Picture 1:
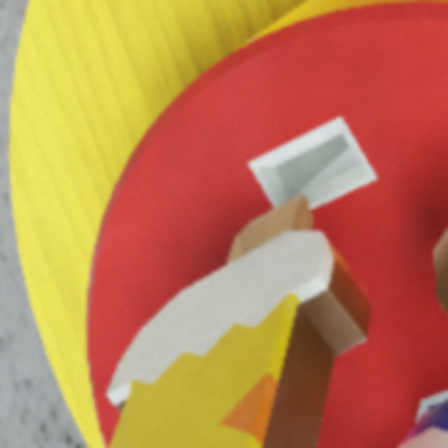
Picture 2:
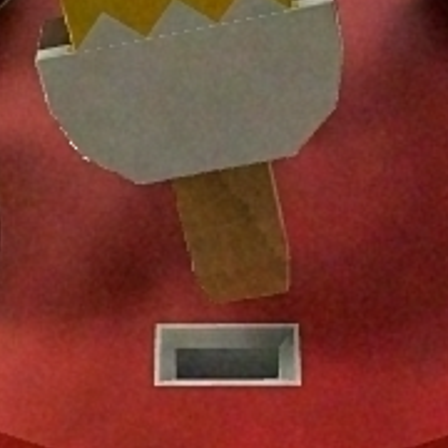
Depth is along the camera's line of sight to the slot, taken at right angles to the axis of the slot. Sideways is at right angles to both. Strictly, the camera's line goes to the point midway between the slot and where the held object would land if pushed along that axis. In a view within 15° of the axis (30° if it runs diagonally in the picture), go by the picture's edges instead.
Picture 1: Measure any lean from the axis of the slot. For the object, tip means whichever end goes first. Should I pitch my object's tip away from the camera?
No.

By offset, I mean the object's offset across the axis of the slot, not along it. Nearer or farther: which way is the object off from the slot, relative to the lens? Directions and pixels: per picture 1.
Farther

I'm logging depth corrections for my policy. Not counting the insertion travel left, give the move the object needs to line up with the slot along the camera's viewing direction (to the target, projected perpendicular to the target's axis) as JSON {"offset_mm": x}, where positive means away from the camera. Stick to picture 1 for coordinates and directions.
{"offset_mm": -3}

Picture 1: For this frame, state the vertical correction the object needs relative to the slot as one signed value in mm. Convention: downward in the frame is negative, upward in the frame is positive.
+1 mm

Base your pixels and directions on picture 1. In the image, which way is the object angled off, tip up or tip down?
Tip up

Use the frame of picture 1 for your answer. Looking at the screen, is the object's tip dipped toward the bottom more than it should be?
No

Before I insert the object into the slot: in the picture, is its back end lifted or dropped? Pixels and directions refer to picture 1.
Dropped
